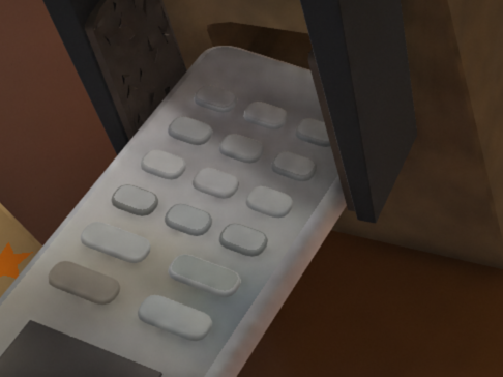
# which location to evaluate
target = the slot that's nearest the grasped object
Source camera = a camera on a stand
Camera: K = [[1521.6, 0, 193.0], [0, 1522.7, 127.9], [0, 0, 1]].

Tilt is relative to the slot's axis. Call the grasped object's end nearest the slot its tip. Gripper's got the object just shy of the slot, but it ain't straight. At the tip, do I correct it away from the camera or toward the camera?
Toward
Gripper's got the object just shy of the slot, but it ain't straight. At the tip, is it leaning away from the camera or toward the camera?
Away
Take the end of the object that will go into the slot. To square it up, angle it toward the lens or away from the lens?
Toward the lens
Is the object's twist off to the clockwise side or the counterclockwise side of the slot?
clockwise
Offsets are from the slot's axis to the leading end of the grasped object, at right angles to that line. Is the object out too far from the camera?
Yes
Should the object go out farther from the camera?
No
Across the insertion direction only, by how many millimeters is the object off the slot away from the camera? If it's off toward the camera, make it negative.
+4 mm
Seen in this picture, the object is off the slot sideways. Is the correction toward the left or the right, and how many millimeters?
Toward the left, 2 mm
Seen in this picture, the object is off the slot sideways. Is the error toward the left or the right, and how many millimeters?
Toward the right, 2 mm
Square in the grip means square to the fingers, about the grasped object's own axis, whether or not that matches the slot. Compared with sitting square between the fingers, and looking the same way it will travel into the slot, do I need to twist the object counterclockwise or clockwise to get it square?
counterclockwise
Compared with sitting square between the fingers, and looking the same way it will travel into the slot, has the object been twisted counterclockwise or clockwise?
clockwise
